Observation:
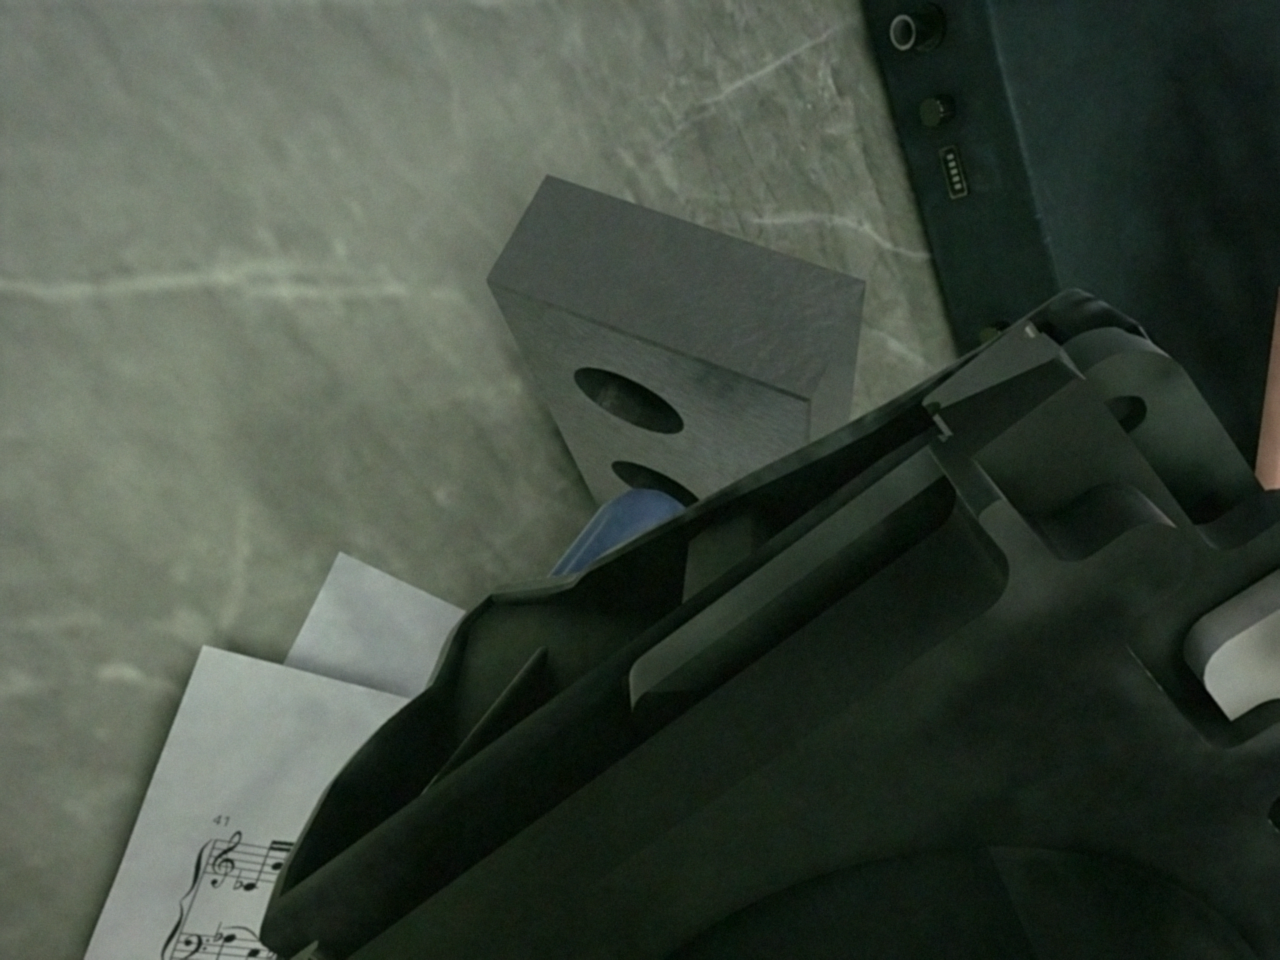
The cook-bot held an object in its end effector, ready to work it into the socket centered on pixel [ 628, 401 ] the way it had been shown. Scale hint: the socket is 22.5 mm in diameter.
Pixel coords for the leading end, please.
(673, 508)
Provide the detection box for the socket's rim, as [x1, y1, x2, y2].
[573, 367, 684, 434]
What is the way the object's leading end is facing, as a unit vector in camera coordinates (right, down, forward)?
[0.58, -0.76, 0.30]
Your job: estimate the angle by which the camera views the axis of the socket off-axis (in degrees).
71.0 deg
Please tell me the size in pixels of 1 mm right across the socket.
5.4
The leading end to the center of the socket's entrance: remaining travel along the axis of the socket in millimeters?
14.6 mm
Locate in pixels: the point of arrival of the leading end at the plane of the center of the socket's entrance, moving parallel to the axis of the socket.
(706, 439)
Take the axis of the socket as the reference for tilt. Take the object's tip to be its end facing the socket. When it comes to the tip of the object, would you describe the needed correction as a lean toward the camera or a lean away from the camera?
Toward
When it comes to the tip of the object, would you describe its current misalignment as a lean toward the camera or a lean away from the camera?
Away
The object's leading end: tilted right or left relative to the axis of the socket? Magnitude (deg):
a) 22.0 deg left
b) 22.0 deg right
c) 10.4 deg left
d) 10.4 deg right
d
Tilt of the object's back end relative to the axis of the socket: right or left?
Left
